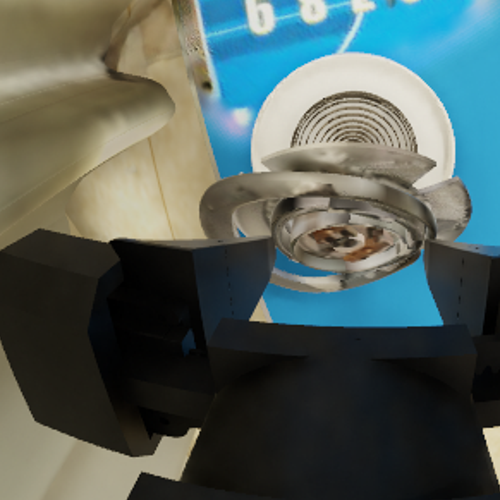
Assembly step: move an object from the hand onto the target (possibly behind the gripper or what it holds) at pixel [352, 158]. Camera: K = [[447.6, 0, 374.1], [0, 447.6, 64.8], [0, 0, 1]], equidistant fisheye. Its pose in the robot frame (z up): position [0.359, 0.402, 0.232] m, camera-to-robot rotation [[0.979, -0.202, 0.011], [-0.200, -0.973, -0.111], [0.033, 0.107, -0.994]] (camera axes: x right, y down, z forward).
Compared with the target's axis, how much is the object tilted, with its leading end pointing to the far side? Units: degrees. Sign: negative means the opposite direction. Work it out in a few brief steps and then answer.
Leading end at [349, 218]
10 mm back along its center line: [349, 239]
If it were straight, that would be at [349, 229]
The difference has a component of 12.3 px to the far side
At about 2.19 px/mm, that's 12.3 / 2.19 = 5.6 mm
Its rear end leans asin(5.6 / 10) = 34° that way, so its leading end points to the near side
So: -34

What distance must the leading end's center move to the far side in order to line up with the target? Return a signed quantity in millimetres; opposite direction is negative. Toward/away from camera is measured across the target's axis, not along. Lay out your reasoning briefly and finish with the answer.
Leading end at [349, 218], target at [352, 158]
Gap along the axis ≈ 51.3 mm
Pushed straight on, it lands at [351, 175]
Its miss has a component of 17.8 px to the far side
Scale that way ≈ 1.81 px/mm
Offset = 17.8 / 1.81 = 9.8 mm
So: -9.8

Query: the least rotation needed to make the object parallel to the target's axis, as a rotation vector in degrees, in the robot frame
[-33, 8, 0]

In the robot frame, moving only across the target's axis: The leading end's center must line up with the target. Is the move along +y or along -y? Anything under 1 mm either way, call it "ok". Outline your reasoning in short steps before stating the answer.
Move right ≈ 0.2 mm, along [0.97, -0.25, 0.00]
Move to the far side ≈ -9.8 mm, along [-0.25, -0.97, 0.00]
y: 0.2 × -0.25 + -9.8 × -0.97 = 9.5 mm
So: +y

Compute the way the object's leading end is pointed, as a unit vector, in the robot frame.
[0.13, 0.55, -0.83]
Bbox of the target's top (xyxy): [251, 54, 455, 248]
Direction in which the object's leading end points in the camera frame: [-0.01, -0.65, 0.76]
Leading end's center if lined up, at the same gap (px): [351, 196]
